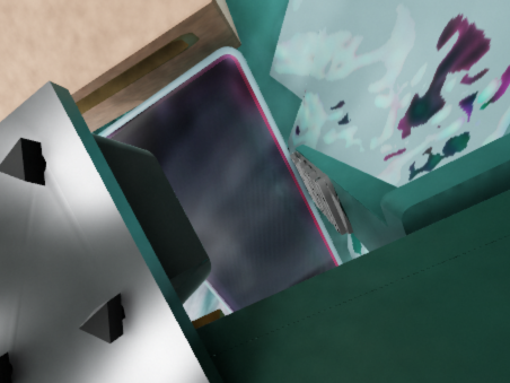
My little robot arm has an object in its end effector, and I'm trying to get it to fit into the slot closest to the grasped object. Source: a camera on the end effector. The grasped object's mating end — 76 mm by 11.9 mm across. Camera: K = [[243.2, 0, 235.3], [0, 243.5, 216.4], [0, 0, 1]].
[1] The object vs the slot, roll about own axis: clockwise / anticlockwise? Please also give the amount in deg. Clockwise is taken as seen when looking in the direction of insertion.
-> clockwise, 10°

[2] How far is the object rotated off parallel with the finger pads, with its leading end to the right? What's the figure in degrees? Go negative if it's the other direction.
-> 0

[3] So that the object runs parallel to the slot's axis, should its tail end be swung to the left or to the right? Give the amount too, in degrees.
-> left, 8°

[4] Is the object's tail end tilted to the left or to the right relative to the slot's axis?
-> right

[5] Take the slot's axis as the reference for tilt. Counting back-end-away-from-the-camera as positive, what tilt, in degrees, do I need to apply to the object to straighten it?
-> -4 degrees

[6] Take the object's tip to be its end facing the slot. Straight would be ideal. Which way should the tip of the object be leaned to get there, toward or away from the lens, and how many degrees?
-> Away from the lens, 4°

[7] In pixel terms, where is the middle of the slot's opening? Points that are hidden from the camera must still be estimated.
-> (105, 92)

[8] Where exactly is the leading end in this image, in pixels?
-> (156, 94)

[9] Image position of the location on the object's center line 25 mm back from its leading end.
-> (190, 146)

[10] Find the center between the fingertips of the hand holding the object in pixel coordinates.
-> (233, 210)

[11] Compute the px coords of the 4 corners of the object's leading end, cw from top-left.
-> (88, 140), (227, 41), (226, 46), (98, 137)

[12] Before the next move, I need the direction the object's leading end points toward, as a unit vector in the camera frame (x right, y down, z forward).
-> [-0.51, -0.76, -0.41]

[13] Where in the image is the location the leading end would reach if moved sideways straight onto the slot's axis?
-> (116, 112)

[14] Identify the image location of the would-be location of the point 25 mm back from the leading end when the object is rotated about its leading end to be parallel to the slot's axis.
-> (184, 150)
